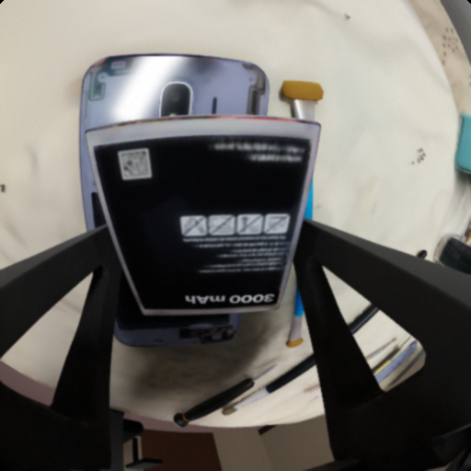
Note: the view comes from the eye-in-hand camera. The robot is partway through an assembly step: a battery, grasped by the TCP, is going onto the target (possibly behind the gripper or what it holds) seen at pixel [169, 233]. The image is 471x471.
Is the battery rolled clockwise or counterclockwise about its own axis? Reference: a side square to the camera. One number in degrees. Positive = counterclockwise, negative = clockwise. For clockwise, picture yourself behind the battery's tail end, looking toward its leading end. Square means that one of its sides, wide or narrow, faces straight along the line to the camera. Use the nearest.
3

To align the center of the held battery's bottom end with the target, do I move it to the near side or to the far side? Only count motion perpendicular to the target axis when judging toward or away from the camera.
far side

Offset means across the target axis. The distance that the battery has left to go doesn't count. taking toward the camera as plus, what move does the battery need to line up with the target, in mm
-7.9 mm

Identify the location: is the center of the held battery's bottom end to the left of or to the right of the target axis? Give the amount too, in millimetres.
13.8 mm right

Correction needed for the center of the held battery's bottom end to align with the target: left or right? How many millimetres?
13.8 mm left

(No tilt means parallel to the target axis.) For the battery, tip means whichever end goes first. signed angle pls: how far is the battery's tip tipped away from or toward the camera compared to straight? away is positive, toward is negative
-12°

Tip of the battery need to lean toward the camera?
No

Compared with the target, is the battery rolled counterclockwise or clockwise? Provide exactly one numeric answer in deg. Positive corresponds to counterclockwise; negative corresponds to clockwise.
6

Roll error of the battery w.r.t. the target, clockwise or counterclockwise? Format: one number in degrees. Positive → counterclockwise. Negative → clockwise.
6
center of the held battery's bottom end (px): (205, 236)
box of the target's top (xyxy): [83, 58, 272, 346]
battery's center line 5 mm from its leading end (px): (205, 246)
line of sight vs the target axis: 24°
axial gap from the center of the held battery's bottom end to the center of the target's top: 23.8 mm
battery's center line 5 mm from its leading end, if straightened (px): (207, 243)
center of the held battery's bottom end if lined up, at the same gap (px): (167, 261)
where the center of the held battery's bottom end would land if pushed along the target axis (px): (198, 213)
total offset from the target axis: 15.9 mm
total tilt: 14°
